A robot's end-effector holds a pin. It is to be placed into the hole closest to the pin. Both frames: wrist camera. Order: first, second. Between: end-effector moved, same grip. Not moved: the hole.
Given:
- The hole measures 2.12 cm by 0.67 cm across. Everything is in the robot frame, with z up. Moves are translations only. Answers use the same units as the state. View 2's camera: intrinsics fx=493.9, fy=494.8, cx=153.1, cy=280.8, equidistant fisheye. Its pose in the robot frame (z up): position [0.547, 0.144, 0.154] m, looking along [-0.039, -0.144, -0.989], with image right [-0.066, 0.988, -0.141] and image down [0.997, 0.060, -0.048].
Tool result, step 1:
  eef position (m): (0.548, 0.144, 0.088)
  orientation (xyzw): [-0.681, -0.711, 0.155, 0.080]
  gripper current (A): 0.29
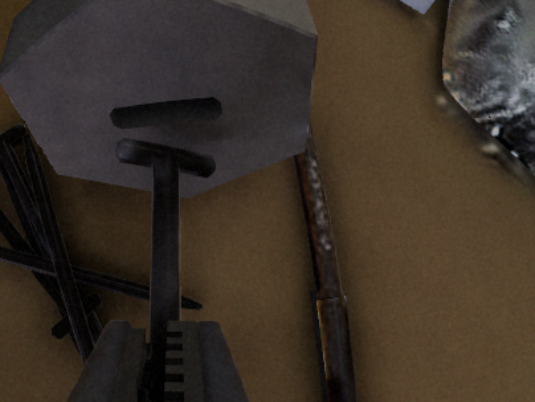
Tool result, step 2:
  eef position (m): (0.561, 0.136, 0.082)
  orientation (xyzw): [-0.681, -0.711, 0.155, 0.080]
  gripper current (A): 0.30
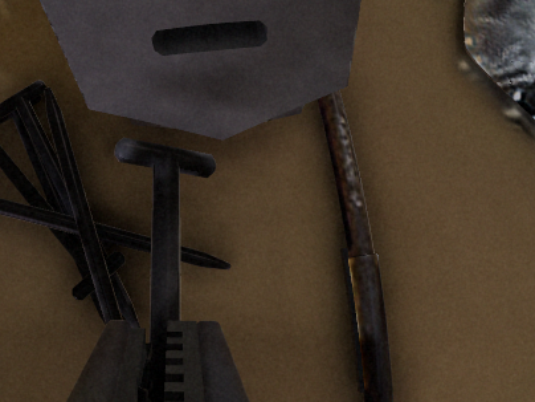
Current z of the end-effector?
0.082 m

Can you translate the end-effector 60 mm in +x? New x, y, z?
(0.621, 0.136, 0.082)

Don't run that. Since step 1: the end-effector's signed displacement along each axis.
(0.013, -0.008, -0.006)
